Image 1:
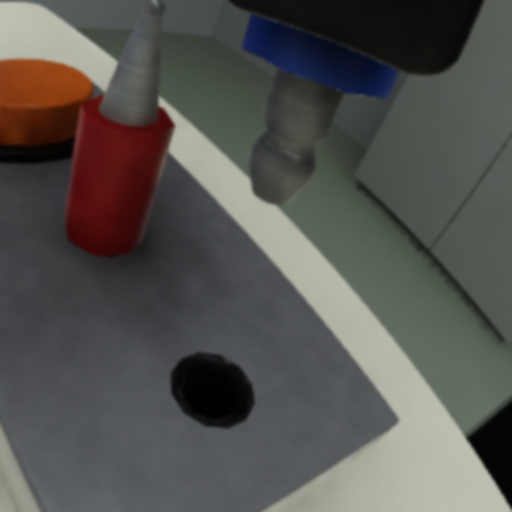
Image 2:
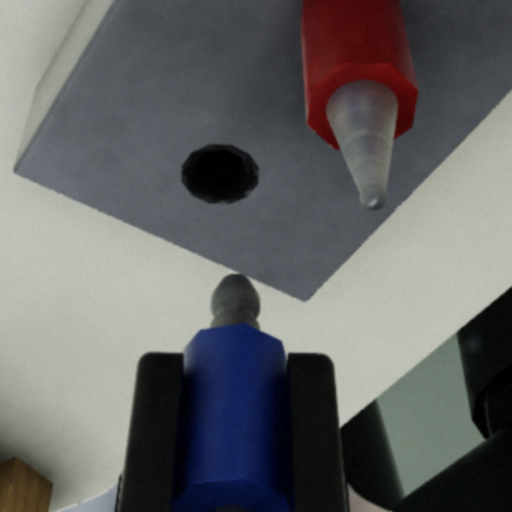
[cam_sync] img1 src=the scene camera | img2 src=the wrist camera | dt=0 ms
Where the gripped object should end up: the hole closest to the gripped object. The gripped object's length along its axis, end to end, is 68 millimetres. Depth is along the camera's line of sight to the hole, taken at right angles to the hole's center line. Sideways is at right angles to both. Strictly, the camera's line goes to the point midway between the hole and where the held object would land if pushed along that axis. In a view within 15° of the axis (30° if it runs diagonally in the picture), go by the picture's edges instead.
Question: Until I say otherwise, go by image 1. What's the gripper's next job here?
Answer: Swing the gripped object's back end 5° to the right, pivoting on its leading end. Shift the gripped object 0.005 m to the right and 0.004 m toward the viewer. Then guide it straight in.
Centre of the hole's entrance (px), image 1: (213,388)
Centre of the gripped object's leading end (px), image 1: (270,195)
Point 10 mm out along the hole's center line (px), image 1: (233,353)
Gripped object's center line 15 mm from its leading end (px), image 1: (307,89)
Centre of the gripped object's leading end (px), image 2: (235,283)
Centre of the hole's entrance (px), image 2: (220,174)
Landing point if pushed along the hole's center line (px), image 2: (238,152)
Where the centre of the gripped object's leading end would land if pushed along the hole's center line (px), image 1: (193,358)
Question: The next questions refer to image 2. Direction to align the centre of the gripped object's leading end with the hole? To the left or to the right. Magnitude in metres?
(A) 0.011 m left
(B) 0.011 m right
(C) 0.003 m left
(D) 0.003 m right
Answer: C
